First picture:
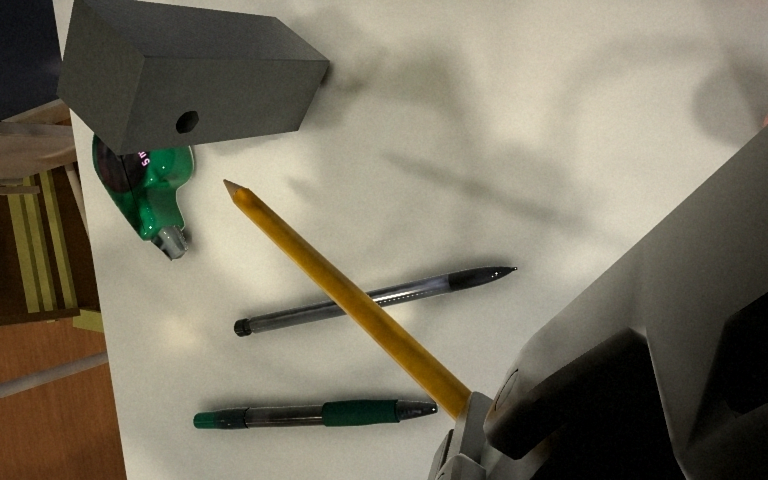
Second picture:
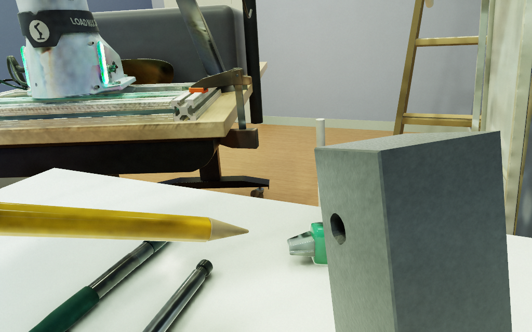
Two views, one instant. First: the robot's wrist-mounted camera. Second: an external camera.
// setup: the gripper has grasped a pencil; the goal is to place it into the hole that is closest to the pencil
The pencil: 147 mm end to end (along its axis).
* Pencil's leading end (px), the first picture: (223, 180)
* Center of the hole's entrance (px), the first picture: (187, 122)
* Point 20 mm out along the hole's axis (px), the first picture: (222, 155)
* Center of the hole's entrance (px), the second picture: (337, 228)
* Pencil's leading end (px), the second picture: (248, 231)
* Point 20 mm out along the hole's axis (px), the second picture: (278, 242)
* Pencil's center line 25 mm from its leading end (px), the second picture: (168, 227)
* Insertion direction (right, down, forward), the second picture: [0.95, -0.16, 0.26]
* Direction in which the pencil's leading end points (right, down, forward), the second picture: [0.85, 0.14, 0.51]
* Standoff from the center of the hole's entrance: 27.6 mm
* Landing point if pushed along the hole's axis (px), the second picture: (329, 214)
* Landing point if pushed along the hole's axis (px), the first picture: (175, 134)
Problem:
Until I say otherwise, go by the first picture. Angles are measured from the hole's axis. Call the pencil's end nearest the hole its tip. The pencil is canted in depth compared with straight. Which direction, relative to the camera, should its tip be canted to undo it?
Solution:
Toward the camera
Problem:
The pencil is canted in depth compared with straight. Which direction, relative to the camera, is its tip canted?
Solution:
Away from the camera
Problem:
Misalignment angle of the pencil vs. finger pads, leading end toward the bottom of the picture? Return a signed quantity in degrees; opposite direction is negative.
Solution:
-1
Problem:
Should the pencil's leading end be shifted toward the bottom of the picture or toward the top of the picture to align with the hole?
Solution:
Up
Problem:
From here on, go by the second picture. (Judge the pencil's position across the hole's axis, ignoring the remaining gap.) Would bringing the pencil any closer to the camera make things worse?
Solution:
No
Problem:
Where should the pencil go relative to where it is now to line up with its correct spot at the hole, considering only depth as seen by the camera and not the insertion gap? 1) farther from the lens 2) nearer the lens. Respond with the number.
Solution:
2
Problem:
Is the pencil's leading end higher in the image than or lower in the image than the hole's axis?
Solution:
Higher
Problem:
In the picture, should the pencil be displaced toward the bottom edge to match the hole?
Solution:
Yes
